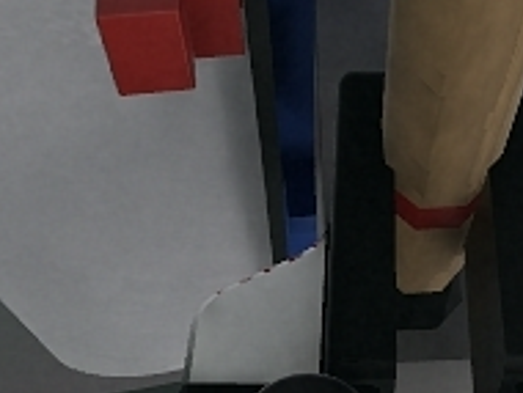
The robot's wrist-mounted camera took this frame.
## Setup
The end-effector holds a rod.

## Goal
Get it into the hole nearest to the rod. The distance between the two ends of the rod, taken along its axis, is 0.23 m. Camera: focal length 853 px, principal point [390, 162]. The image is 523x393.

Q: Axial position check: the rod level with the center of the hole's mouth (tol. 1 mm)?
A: no
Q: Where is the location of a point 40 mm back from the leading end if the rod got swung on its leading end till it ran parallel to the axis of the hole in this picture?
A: [455, 54]
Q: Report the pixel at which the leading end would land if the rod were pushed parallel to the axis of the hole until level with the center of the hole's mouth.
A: [412, 285]
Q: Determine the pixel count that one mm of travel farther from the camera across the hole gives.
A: 6.0
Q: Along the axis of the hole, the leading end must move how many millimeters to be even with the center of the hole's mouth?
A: 9.6 mm
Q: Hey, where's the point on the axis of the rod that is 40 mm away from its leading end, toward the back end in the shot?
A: [447, 104]
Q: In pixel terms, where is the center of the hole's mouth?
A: [411, 284]
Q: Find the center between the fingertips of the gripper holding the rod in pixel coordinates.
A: [428, 123]
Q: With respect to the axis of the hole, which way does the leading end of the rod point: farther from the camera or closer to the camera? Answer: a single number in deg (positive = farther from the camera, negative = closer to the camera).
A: 9
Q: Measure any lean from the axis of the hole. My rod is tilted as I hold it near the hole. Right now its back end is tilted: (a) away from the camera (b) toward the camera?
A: b
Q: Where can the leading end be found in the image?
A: [418, 252]
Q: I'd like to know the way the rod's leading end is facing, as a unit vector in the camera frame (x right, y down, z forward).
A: [-0.04, 0.46, 0.89]
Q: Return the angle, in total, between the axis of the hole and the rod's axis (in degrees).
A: 9°
